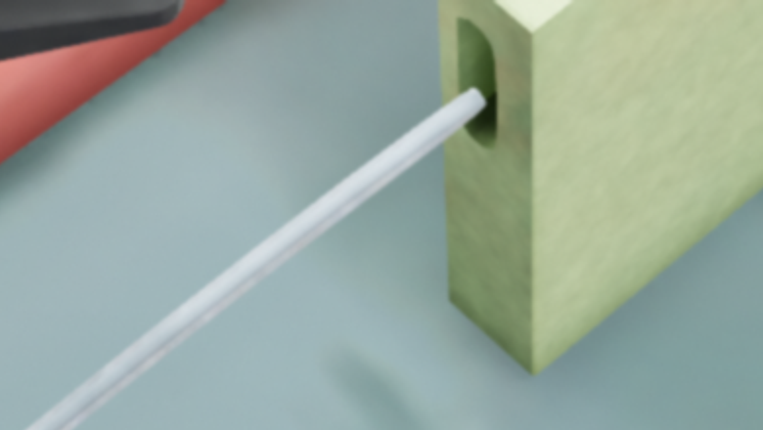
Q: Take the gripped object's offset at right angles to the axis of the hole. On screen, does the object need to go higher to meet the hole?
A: Yes
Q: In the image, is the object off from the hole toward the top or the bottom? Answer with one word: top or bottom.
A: bottom
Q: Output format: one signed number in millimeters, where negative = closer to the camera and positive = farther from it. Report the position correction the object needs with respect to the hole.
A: 3.1
